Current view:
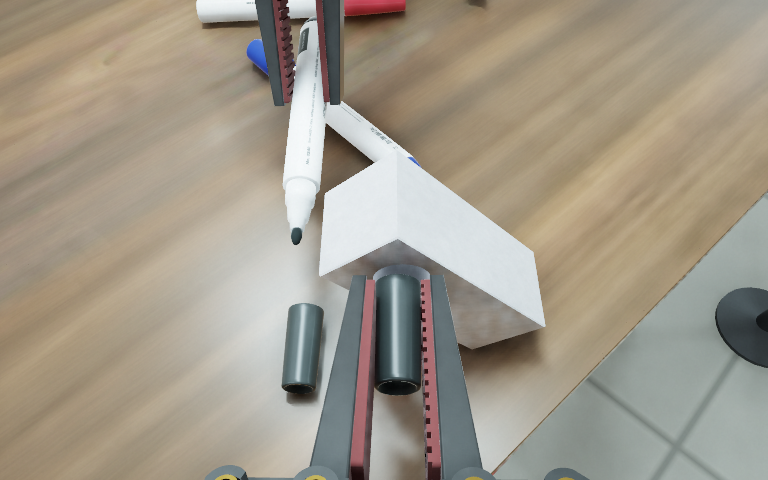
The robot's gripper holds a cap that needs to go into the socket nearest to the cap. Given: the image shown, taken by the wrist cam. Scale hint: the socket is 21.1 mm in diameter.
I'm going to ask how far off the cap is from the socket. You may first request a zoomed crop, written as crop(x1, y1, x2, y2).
crop(310, 170, 550, 410)
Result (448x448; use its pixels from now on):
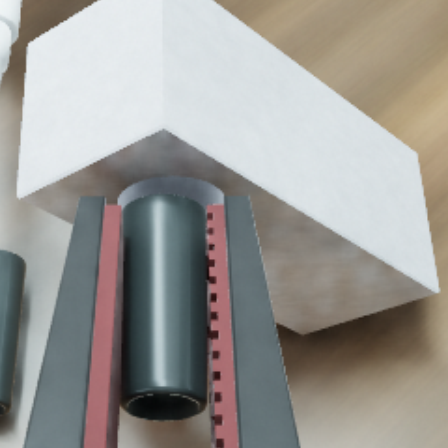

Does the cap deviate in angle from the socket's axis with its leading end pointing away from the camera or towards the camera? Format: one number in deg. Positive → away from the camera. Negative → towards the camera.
2

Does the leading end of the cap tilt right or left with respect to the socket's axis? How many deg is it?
1° right

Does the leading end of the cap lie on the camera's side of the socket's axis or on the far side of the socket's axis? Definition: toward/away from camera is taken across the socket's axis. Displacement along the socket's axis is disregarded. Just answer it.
camera's side

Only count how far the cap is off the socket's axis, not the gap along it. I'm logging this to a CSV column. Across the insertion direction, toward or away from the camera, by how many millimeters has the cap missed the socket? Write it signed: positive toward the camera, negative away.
2.4
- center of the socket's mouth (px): (171, 203)
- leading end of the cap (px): (164, 215)
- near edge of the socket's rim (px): (171, 176)
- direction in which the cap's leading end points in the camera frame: [0.02, -0.82, 0.58]
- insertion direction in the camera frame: [0.00, -0.84, 0.54]
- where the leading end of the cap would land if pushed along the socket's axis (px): (164, 197)
